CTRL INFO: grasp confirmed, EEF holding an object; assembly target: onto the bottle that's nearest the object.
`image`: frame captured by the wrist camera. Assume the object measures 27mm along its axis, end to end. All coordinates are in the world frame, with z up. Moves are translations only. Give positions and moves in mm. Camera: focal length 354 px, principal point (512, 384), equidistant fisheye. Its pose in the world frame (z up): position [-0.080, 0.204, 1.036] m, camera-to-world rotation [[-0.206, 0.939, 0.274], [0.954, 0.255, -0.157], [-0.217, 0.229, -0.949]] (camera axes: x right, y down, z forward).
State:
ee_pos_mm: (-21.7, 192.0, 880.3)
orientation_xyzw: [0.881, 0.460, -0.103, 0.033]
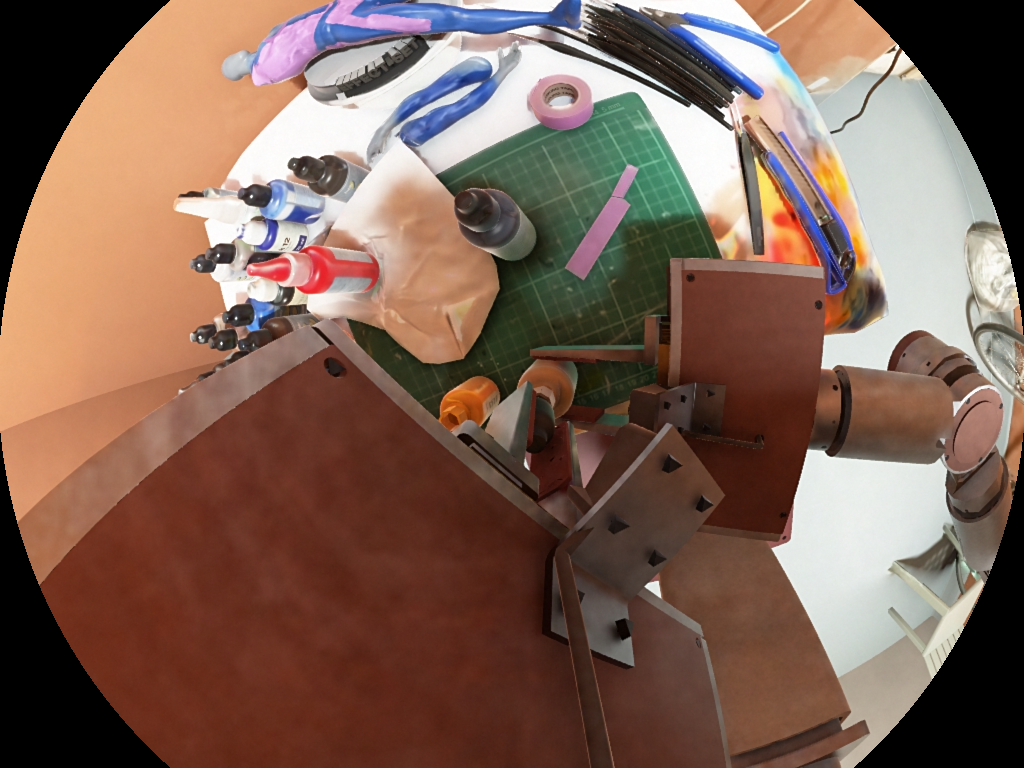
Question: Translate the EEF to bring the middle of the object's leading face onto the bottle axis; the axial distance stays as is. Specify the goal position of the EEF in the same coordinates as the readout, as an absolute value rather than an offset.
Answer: (-21.3, 191.9, 880.3)
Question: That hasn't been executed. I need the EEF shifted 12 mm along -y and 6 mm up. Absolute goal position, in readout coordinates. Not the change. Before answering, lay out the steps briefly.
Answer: Now at (-21.7, 192.0, 880.3)
Move by (0.0, -12.0, 6.0)
x: -21.7 + 0.0 = -21.7
y: 192.0 - 12.0 = 180.0
z: 880.3 + 6.0 = 886.3
Final answer: (-21.7, 180.0, 886.3)
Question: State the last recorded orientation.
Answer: [0.881, 0.460, -0.103, 0.033]
